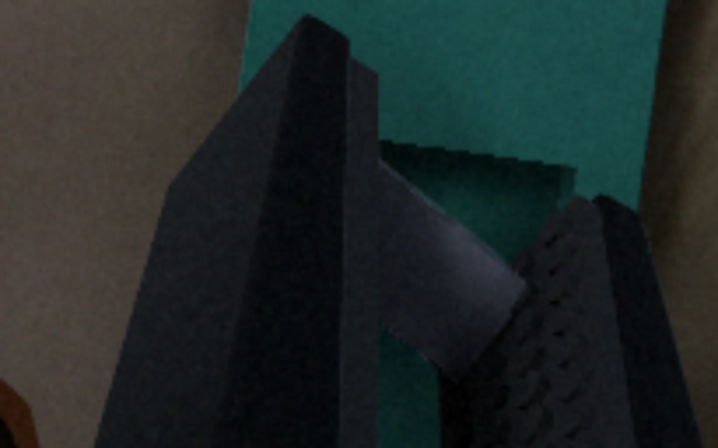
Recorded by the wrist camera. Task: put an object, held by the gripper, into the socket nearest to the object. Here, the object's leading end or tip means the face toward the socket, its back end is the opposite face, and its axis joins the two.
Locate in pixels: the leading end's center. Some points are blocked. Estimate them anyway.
(373, 228)
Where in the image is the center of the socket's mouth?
(461, 208)
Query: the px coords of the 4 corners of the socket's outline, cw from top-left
(361, 137), (577, 167), (561, 279), (345, 251)
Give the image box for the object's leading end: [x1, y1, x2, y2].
[247, 112, 495, 341]
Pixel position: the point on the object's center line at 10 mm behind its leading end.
(401, 259)
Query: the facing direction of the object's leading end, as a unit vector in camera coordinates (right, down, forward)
[-0.24, -0.15, 0.96]
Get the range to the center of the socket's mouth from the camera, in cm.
21.4 cm
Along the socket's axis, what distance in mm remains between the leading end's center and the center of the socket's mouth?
Unclear from nearly end-on: roughly 12 to 35 mm. A side view would settle it.
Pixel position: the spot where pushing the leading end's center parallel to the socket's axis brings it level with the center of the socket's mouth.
(353, 209)
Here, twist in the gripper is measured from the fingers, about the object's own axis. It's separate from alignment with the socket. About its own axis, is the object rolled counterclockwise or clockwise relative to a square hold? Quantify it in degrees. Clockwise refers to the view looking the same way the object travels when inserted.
7° clockwise
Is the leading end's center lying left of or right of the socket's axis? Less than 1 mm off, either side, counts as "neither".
left
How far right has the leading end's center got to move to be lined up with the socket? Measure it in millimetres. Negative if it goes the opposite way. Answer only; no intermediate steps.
10.3
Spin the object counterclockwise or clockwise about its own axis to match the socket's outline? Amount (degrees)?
31° counterclockwise
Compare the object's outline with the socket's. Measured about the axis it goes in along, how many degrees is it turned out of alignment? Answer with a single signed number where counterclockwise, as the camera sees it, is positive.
-31 degrees
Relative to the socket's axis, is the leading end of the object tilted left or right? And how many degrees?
8° left
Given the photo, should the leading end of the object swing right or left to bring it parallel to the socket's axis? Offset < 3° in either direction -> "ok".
right
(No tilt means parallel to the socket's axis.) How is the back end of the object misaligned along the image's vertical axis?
Tilted down
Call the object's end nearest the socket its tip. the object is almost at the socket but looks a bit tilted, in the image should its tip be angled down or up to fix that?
its tip should be angled down.
